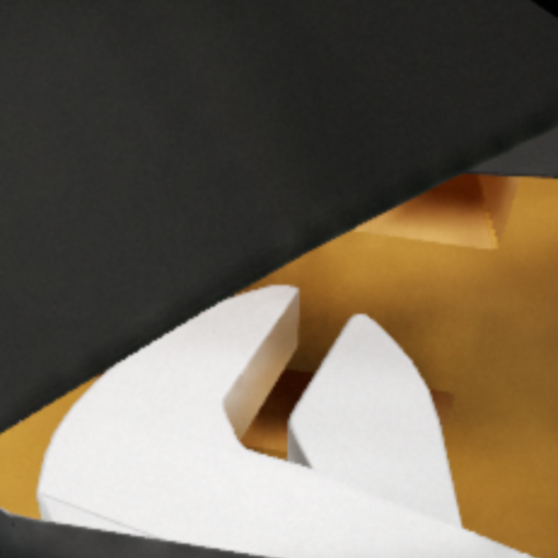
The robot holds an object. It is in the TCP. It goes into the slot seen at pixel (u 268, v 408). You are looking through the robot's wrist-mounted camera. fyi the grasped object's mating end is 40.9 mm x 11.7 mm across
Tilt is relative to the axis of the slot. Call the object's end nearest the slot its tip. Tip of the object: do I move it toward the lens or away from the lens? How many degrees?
Away from the lens, 13°
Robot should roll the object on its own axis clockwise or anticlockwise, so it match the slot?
clockwise
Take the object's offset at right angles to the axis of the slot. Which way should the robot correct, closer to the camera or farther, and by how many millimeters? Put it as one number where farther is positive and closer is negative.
+15.3 mm
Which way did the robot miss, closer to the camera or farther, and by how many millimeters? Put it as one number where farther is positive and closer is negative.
-15.3 mm
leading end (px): (270, 313)
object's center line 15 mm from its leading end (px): (267, 426)
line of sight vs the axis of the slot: 40°
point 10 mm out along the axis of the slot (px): (266, 468)
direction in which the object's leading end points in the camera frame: [0.05, -0.69, 0.72]
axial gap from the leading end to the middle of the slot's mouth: 2.4 mm
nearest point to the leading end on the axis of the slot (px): (268, 422)
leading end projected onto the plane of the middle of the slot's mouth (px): (271, 301)
